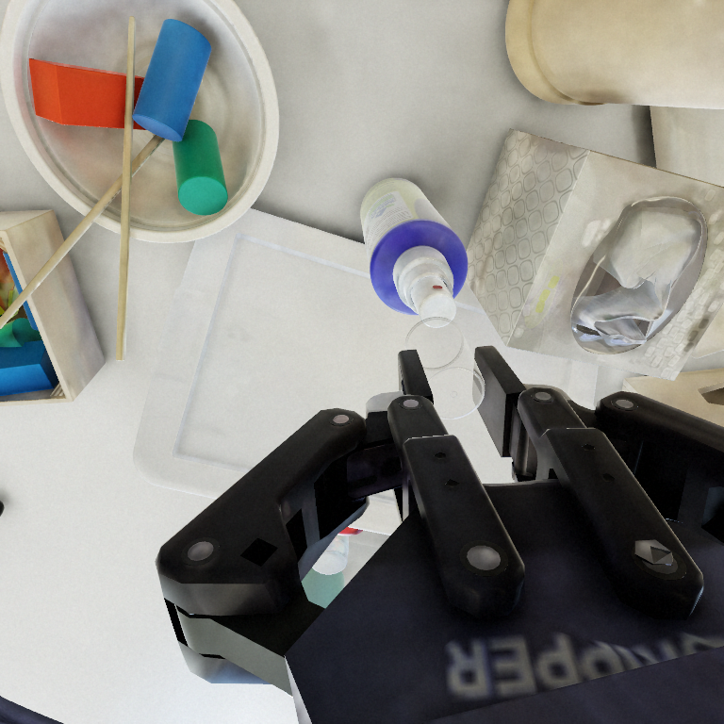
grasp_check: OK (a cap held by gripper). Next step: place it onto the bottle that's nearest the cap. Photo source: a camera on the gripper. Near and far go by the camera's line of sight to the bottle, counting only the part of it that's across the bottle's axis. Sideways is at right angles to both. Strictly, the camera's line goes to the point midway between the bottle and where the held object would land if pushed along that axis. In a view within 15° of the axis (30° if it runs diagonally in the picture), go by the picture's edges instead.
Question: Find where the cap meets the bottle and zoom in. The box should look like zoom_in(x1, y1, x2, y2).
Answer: zoom_in(350, 260, 540, 450)
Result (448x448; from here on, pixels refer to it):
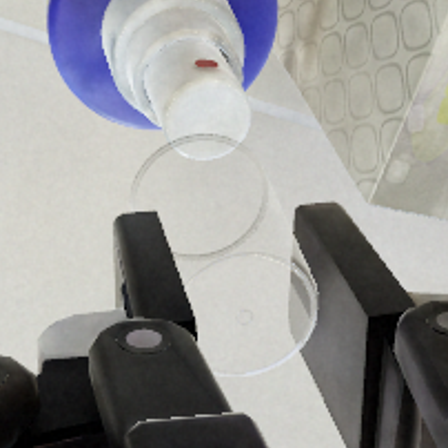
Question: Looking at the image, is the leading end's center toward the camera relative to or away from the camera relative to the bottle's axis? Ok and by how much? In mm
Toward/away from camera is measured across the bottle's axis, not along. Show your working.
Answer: Leading end at (198, 198), bottle at (207, 120)
Gap along the axis ≈ 19.2 mm
Pushed straight on, it lands at (180, 149)
Its miss has a component of 16.2 px away from the camera
Scale that way ≈ 5.05 px/mm
Offset = 16.2 / 5.05 = 3.2 mm
Answer: away, 3.2 mm
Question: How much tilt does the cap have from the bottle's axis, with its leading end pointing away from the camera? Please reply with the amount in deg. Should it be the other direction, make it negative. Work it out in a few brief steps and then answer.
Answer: If it were straight, the cap would be seen about 29° from end-on
It's seen about 28° from end-on
Its back end leans 29 - 28 = 1° toward the camera, so its leading end points away from the camera
Answer: 1
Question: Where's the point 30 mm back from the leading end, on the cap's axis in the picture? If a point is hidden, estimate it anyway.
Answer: (234, 291)
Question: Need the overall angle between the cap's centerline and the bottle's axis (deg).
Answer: 1°
